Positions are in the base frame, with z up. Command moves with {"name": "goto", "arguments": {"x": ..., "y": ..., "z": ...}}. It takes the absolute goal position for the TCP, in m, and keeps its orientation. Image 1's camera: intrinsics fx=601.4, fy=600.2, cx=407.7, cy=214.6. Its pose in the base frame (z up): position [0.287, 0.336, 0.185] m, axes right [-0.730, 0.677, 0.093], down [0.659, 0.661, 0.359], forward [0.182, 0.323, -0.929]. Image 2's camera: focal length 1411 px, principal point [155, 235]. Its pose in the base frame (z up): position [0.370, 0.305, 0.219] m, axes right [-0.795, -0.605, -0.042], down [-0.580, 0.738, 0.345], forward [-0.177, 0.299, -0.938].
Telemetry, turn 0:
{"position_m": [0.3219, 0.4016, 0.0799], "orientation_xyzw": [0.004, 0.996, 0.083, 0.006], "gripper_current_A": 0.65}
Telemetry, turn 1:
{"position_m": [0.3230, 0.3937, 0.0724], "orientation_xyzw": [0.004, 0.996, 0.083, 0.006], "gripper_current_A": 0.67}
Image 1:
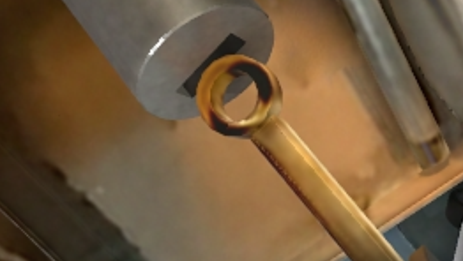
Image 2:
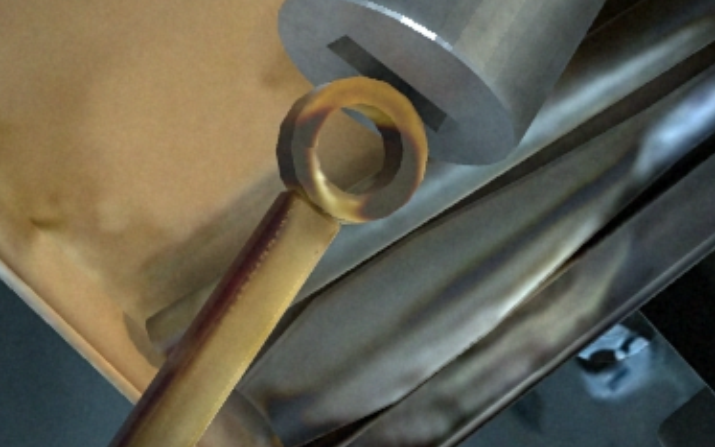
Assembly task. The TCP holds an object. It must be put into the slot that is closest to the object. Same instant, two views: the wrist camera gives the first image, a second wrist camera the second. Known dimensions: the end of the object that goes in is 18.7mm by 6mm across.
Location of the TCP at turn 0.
[0.3219, 0.4016, 0.0799]
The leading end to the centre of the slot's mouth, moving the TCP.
{"name": "goto", "arguments": {"x": 0.3234, "y": 0.3926, "z": 0.0720}}
